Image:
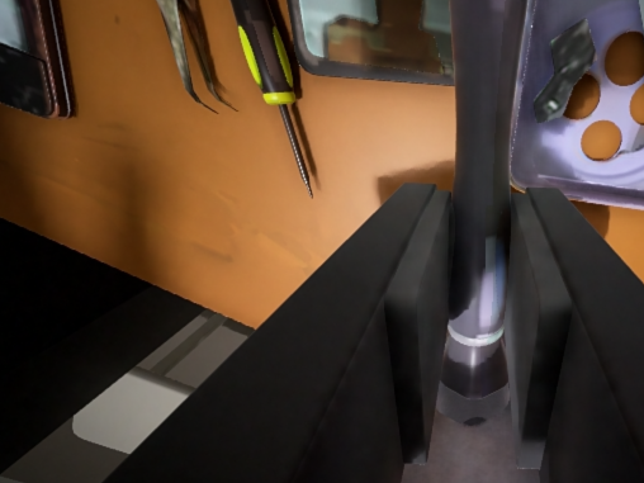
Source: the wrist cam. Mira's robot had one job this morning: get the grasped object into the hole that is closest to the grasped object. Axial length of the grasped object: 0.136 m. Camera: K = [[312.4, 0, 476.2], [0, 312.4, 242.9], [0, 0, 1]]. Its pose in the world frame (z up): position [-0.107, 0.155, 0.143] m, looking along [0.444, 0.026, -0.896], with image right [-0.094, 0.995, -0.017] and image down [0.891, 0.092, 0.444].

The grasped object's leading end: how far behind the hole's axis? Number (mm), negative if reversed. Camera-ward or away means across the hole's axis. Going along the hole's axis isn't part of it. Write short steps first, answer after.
Leading end at (474, 372), hole at (471, 387)
Gap along the axis ≈ 3.1 mm
Pushed straight in, it lands at (474, 380)
Its miss has a component of 6.7 px away from the viewer
Scale that way ≈ 3.34 px/mm
Offset = 6.7 / 3.34 = 2.0 mm
Answer: 2.0
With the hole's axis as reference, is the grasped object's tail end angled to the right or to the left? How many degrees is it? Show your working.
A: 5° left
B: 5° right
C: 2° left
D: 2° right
Leading end at (474, 372)
50 mm back along its center line: (481, 174)
If it were straight, that would be at (458, 175)
The difference has a component of 22.8 px to the right
At about 5.51 px/mm, that's 22.8 / 5.51 = 4.1 mm
Its tail end leans asin(4.1 / 50) = 5° that way, so its leading end points to the left
Answer: B
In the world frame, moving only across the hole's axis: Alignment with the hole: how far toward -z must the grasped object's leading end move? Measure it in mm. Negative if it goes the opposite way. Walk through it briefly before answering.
Move to the right ≈ -1.0 mm, along [-0.14, 0.98, -0.10]
Move away from the viewer ≈ -2.0 mm, along [0.01, -0.09, -1.00]
z: -1.0 × -0.1 + -2.0 × -1.0 = 2.1 mm
Answer: -2.1
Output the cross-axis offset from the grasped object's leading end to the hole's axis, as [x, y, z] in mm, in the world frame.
[0.1, -0.8, 2.1]
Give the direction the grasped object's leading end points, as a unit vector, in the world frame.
[1.00, 0.06, 0.00]
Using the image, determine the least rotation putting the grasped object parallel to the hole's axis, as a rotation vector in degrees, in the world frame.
[0, 0, 5]
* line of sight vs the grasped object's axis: 41°
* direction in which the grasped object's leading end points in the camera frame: [-0.03, 0.90, 0.44]
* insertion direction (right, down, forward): [0.05, 0.89, 0.44]
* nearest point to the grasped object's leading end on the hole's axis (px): (470, 379)
